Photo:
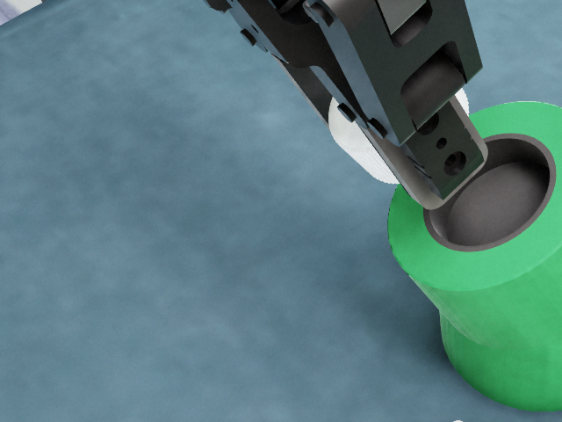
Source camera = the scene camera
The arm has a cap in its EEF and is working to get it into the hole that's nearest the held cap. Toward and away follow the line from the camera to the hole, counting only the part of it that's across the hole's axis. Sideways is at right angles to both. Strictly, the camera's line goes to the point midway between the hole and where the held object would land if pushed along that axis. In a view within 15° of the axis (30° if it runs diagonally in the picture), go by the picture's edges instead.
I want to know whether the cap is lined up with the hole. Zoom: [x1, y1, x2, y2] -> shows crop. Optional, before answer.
[282, 30, 562, 310]
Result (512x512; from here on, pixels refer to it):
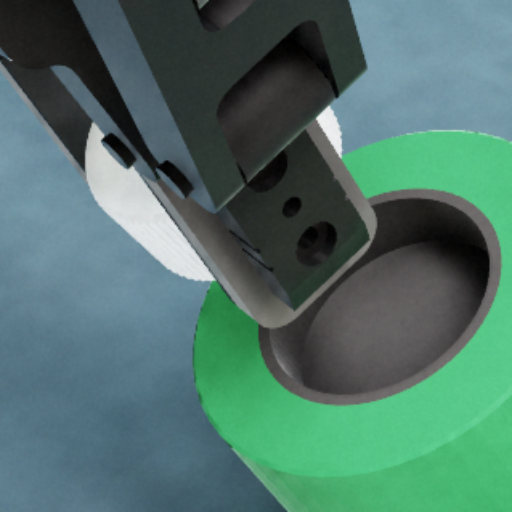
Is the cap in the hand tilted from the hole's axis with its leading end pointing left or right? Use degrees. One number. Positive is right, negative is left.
6
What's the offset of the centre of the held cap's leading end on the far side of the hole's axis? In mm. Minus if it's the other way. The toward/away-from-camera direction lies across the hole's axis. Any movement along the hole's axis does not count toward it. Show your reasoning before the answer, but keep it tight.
Leading end at (242, 182), hole at (376, 294)
Gap along the axis ≈ 21.9 mm
Pushed straight in, it lands at (310, 269)
Its miss has a component of 59.1 px away from the camera
Scale that way ≈ 4.74 px/mm
Offset = 59.1 / 4.74 = 12.5 mm
Answer: 12.5
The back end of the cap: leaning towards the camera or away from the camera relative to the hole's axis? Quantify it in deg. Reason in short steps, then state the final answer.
If it were straight, the cap would be seen about 49° from end-on
It's seen about 47° from end-on
Its back end leans 49 - 47 = 2° towards the camera, so its leading end points away from the camera
Answer: towards, 2°
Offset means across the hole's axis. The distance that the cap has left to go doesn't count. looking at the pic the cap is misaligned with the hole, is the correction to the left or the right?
to the right
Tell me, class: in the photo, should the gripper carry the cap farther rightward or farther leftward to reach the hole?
It should carry it farther rightward.
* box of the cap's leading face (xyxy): [147, 85, 343, 282]
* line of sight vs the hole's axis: 45°
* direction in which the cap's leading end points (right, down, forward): [0.60, 0.46, 0.65]
